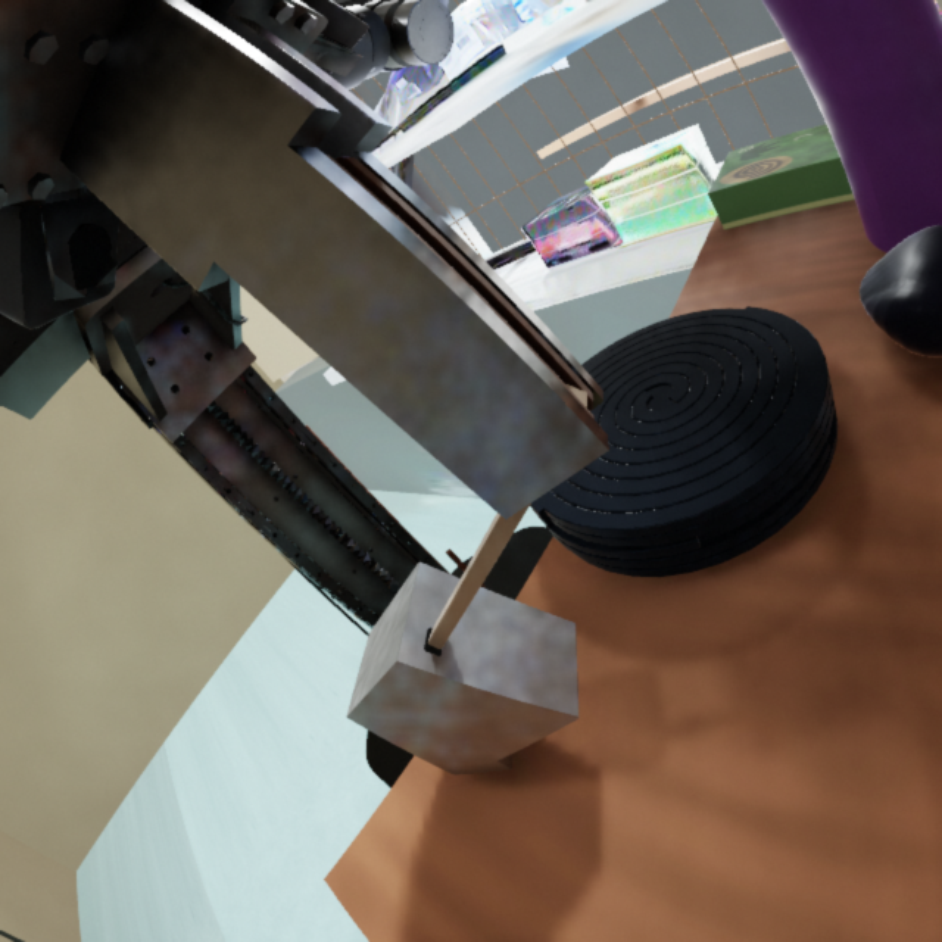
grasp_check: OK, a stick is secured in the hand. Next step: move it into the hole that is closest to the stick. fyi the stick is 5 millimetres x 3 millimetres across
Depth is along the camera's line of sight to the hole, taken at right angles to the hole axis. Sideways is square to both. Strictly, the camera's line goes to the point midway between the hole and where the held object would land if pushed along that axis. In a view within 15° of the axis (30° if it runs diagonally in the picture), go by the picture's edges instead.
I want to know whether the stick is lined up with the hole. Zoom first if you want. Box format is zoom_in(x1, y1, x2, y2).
zoom_in(380, 520, 530, 670)
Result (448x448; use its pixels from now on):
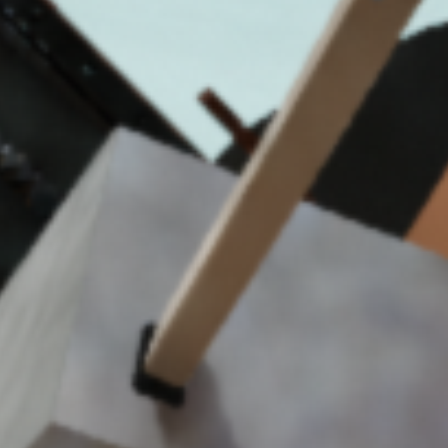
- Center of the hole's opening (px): [163, 364]
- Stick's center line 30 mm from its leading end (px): [349, 52]
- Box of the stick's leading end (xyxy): [141, 314, 203, 389]
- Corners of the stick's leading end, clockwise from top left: [162, 314], [203, 331], [184, 389], [141, 371]
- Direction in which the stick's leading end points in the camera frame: [-0.35, 0.75, 0.57]

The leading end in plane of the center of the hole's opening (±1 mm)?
Yes
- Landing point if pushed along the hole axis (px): [169, 354]

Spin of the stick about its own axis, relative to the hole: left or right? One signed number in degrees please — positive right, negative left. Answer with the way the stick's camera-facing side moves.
-8

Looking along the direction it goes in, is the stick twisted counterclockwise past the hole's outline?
No.

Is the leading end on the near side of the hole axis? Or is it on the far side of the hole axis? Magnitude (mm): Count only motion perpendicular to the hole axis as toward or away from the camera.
Far side, 1.0 mm

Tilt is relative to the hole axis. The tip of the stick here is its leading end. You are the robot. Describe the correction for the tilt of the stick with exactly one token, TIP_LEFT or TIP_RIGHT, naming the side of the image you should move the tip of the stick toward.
TIP_LEFT

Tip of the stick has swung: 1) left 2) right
2
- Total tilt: 7 deg
